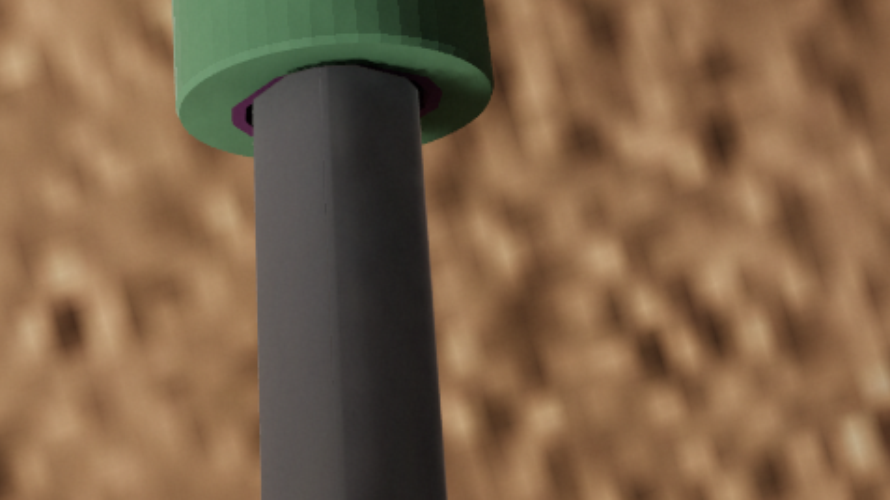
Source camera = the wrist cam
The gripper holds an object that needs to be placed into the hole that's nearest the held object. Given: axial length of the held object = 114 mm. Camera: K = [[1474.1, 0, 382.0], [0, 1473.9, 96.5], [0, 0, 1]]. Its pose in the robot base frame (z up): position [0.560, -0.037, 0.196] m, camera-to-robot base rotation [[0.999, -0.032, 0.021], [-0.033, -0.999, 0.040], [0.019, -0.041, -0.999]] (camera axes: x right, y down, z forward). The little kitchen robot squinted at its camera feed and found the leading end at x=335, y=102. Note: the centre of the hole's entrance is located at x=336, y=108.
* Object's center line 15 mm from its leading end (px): x=344, y=295
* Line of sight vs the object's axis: 65°
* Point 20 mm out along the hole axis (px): x=357, y=365
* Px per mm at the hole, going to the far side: 4.8
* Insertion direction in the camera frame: [-0.09, -0.92, 0.37]

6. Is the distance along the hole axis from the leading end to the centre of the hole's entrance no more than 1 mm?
Yes
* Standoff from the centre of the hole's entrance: 0.8 mm

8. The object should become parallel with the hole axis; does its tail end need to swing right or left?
Right

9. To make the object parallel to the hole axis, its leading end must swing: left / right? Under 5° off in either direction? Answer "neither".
neither

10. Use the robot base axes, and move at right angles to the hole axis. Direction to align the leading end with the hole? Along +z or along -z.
-z

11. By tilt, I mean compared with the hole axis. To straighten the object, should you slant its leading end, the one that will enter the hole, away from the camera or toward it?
toward

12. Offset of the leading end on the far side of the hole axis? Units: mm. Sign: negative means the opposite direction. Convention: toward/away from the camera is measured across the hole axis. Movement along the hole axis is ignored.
-3.2

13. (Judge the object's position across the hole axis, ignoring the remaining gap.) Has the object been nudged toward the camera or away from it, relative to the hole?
Toward it

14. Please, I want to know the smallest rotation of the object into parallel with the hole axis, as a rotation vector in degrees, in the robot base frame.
[3, 1, 2]

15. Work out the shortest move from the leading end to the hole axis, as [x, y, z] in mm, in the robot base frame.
[0.1, -1.1, -3.0]
